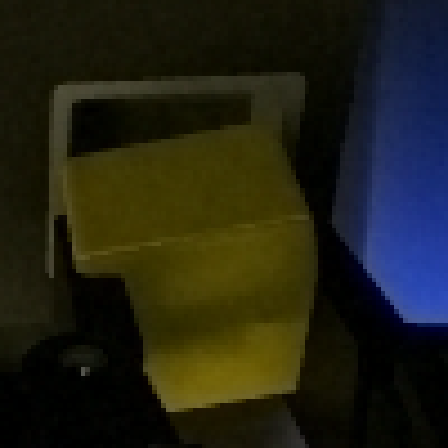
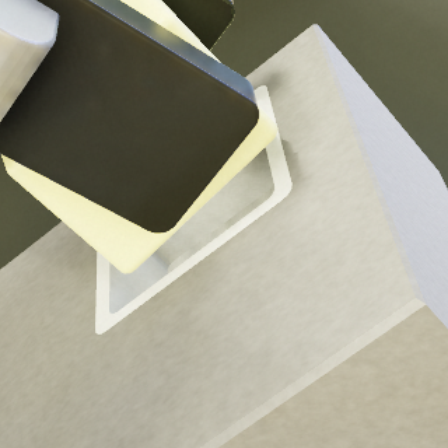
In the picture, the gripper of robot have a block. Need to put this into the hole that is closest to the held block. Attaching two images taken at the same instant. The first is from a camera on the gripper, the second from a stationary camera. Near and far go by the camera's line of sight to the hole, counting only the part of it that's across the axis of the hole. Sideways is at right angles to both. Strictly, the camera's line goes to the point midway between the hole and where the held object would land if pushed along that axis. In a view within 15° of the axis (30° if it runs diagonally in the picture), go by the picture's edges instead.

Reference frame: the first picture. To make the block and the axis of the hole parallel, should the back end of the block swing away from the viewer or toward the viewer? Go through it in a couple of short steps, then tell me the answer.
Leading end at (178, 218)
20 mm back along its center line: (204, 316)
If it were straight, that would be at (213, 317)
The difference has a component of 3.7 px toward the viewer
At about 6.07 px/mm, that's 3.7 / 6.07 = 0.6 mm
Its back end leans asin(0.6 / 20) = 2° that way, so its leading end points away from the viewer
Answer: Away
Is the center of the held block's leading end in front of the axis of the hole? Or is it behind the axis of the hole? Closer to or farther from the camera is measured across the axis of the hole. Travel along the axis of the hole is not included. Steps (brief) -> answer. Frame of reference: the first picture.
The first picture: leading end at (178, 218), hole at (171, 181)
The second picture: leading end at (180, 167), hole at (185, 202)
Let g be the gap along the axis, d the offset away from the first picture's camera, and s the offset to the right in the first picture
s ≈ -0.8 mm
In the first picture it looks 5.0 mm out along the axis: 0.61 g + 0.79 d = 5.0
In the second picture it looks 3.9 mm out along the axis: 0.92 g + 0.01 d + 0.4 s = 3.9
Solving: g = 4.6 mm, d = 2.8 mm
Answer: Behind
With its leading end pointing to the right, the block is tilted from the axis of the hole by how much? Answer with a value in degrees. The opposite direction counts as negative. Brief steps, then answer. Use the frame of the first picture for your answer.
Leading end at (178, 218)
20 mm back along its center line: (204, 316)
If it were straight, that would be at (213, 317)
The difference has a component of 8.3 px to the left
At about 8.29 px/mm, that's 8.3 / 8.29 = 1.0 mm
Its back end leans asin(1.0 / 20) = 3° that way, so its leading end points to the right
Answer: 3
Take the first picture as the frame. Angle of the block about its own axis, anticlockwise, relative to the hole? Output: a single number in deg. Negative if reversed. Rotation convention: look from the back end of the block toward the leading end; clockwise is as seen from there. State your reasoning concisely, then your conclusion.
Across its leading end, its midline runs from (76, 236) to (282, 199)
Matched to the hole, that would run from (75, 219) to (282, 216)
So it's rolled about 12° anticlockwise
Answer: 12
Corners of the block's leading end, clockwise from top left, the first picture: (58, 155), (272, 114), (291, 276), (93, 311)
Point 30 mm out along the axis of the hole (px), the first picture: (225, 330)
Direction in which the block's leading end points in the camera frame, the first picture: [-0.01, -0.51, 0.86]
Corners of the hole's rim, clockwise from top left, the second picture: (109, 211), (254, 98), (276, 193), (109, 318)
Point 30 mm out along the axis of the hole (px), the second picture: (32, 48)
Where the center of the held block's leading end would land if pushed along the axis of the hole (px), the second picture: (201, 189)
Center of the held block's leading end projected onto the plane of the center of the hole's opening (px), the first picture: (171, 198)
